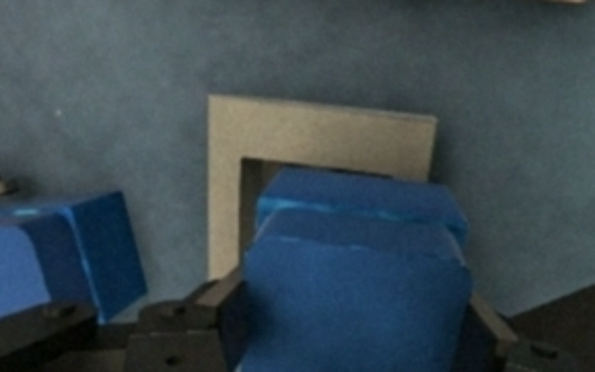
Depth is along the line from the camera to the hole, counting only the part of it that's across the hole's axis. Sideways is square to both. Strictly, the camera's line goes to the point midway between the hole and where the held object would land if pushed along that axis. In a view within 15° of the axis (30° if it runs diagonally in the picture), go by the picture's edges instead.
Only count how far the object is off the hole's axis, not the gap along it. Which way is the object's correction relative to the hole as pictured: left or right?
Left
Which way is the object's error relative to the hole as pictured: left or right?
Right
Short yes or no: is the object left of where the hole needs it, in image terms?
No
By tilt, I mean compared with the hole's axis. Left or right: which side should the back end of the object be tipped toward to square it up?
Left
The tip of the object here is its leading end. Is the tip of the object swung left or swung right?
It's swung left.
